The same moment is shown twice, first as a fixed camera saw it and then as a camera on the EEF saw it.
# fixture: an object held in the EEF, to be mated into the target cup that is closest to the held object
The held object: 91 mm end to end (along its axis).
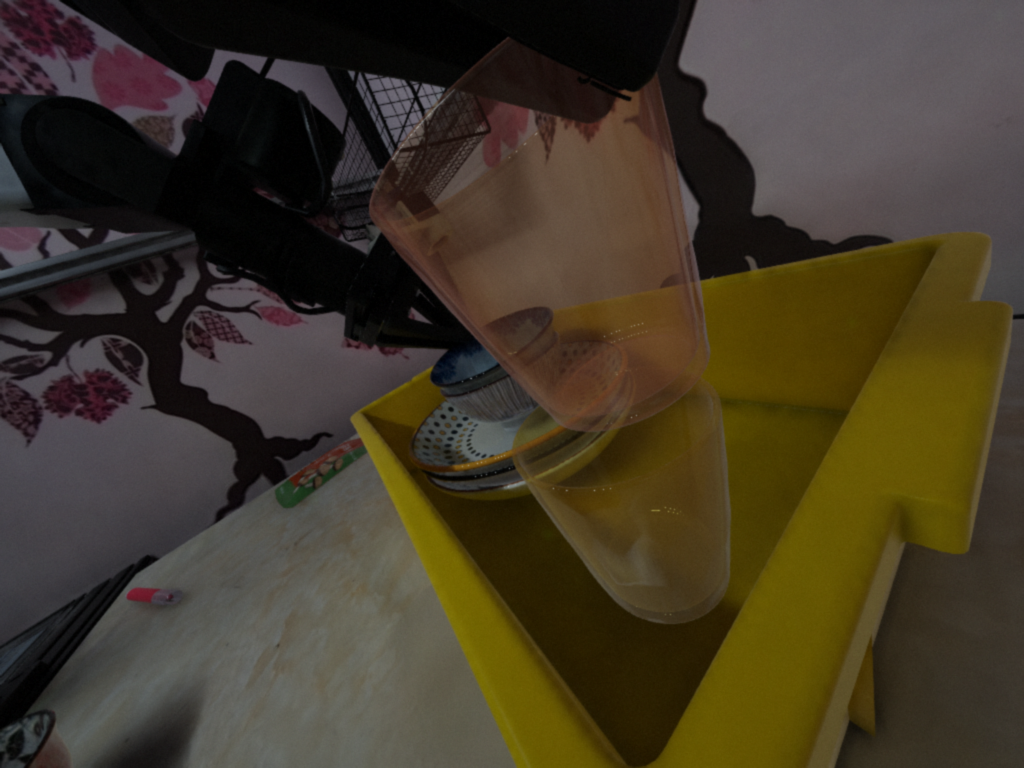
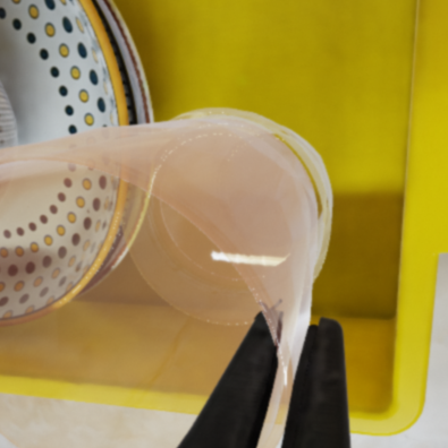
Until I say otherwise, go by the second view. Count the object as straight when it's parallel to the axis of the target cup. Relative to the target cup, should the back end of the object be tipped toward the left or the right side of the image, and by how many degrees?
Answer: Toward the right side, 2 degrees

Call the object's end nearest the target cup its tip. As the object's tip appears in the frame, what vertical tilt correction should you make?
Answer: Tip tilted down

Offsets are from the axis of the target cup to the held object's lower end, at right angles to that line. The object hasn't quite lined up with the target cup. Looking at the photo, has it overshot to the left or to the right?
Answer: It has overshot to the right.

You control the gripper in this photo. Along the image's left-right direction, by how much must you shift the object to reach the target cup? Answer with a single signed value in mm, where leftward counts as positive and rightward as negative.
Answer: +9 mm

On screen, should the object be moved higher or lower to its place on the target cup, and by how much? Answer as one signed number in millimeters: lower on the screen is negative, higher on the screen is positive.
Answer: -8 mm

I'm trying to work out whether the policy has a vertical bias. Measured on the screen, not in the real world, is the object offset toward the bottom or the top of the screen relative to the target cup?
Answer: Top

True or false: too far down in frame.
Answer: False
